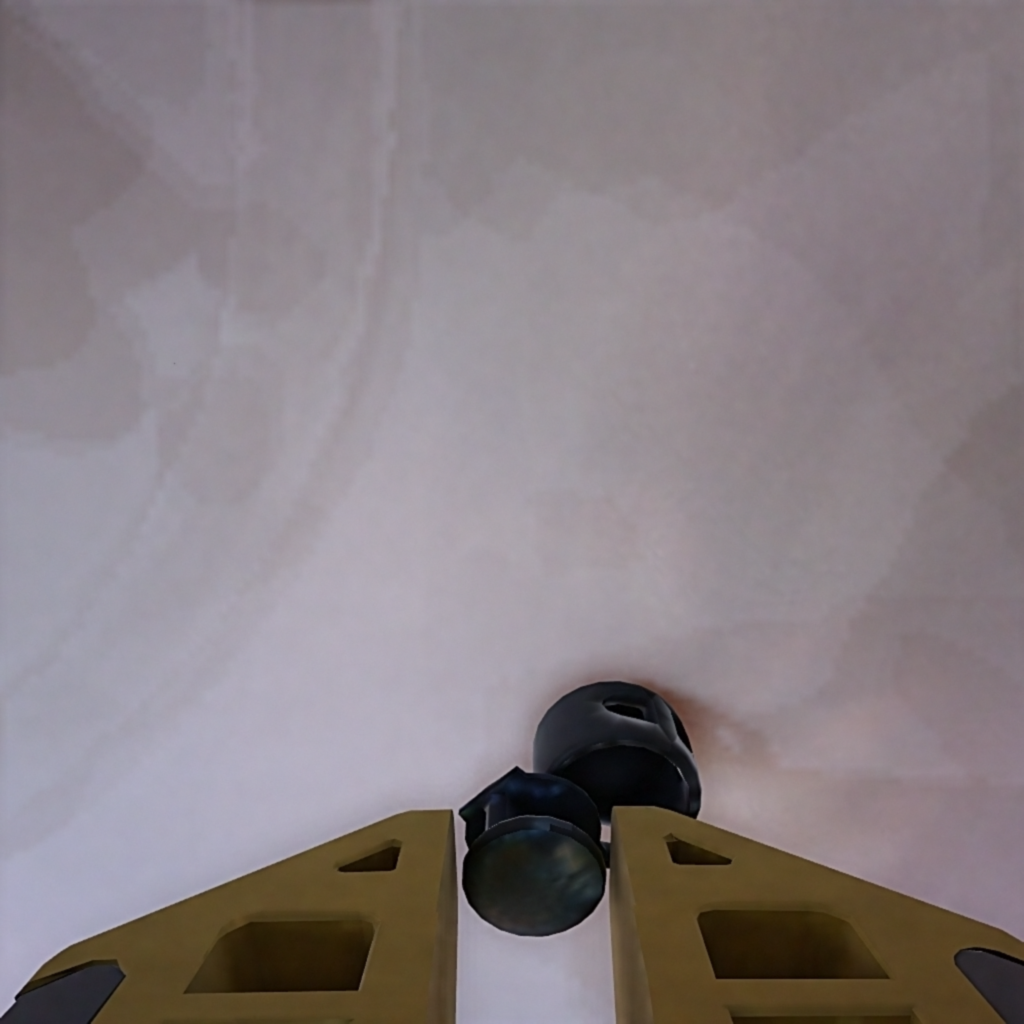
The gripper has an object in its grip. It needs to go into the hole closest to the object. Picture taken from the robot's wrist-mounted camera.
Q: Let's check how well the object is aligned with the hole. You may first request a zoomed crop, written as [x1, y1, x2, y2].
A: [270, 474, 820, 1024]
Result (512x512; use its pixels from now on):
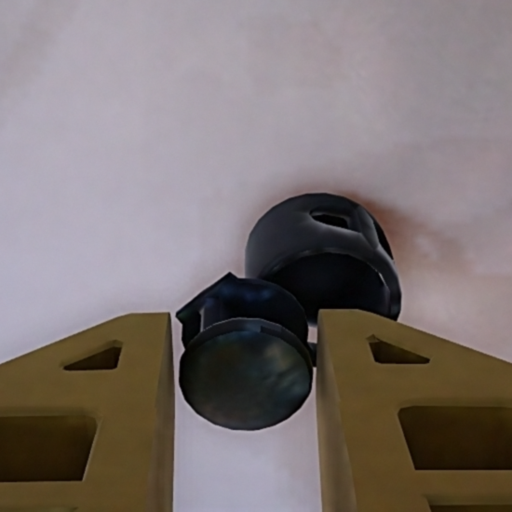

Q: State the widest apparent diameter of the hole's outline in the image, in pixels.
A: 128 px

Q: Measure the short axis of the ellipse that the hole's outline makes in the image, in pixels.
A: 104 px

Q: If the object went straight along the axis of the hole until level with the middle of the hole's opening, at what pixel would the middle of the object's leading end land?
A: (244, 323)

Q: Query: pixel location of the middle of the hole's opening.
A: (325, 308)

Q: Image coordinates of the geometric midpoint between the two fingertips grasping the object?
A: (244, 341)

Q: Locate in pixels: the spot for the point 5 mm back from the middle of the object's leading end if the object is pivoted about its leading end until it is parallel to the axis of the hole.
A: (246, 361)

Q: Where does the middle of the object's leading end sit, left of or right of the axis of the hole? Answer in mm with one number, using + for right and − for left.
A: -8.6

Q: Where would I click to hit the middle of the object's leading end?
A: (244, 328)

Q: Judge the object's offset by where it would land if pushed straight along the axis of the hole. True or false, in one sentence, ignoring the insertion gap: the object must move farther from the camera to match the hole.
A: False, it must not move farther from the camera.

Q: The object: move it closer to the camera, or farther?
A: Closer
